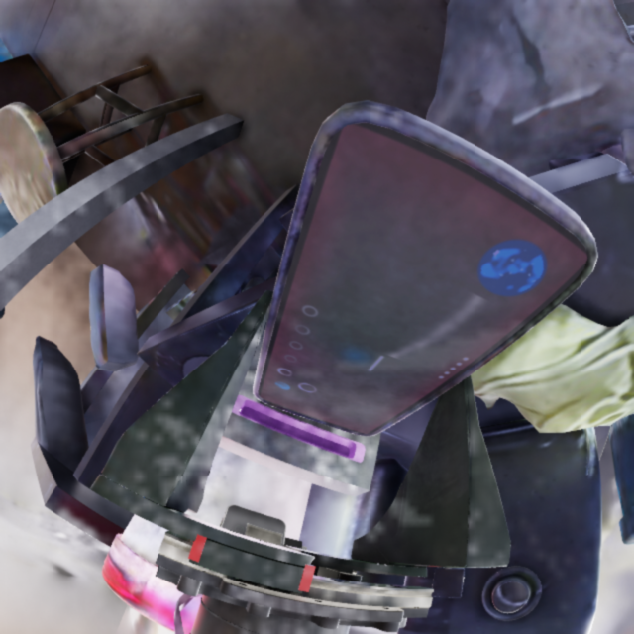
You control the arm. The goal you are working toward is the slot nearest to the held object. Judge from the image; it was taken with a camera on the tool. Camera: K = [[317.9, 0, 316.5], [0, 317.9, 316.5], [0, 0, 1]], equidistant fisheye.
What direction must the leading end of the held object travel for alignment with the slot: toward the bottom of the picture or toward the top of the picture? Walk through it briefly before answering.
Leading end at [313, 413], slot at [299, 430]
Gap along the axis ≈ 12.8 mm
Pushed straight in, it lands at [307, 420]
Its miss has a component of 10.3 px toward the top of the picture
Scale that way ≈ 1.44 px/mm
Offset = 10.3 / 1.44 = 7.2 mm
Answer: Down

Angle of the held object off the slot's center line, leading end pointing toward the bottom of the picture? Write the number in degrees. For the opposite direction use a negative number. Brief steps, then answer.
Leading end at [313, 413]
50 mm back along its center line: [338, 383]
If it were straight, that would be at [344, 376]
The difference has a component of 8.3 px toward the bottom of the picture
At about 1.81 px/mm, that's 8.3 / 1.81 = 4.6 mm
Its rear end leans asin(4.6 / 50) = 5° that way, so its leading end points toward the top of the picture
Answer: -5

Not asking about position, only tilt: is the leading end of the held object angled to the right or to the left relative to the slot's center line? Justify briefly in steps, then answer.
Leading end at [313, 413]
50 mm back along its center line: [338, 383]
If it were straight, that would be at [344, 376]
The difference has a component of 5.7 px to the left
At about 1.95 px/mm, that's 5.7 / 1.95 = 2.9 mm
Its rear end leans asin(2.9 / 50) = 3° that way, so its leading end points to the right
Answer: Right

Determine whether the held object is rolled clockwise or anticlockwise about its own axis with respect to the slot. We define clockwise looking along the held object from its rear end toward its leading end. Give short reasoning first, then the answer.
Across its leading end, its midline runs from [263, 395] to [361, 429]
Matched to the slot, that would run from [263, 394] to [361, 431]
So it's rolled about 2° anticlockwise
Answer: Anticlockwise
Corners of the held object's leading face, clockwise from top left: [265, 388], [363, 422], [360, 436], [260, 402]
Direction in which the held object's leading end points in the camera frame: [-0.25, 0.55, 0.80]
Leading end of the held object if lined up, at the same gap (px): [305, 423]
